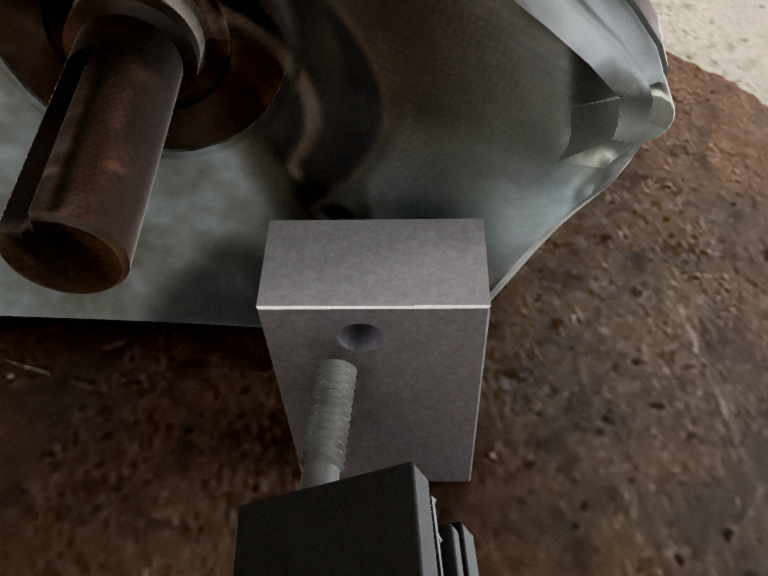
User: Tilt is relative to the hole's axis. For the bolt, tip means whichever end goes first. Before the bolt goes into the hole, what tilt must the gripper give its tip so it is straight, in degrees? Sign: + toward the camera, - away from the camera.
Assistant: -2°
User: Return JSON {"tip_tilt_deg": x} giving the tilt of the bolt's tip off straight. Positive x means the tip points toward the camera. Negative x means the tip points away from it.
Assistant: {"tip_tilt_deg": 2}
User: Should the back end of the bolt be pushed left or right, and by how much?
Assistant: Right, 4°
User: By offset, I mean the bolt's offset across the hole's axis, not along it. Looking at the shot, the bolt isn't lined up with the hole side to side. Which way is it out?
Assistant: Left
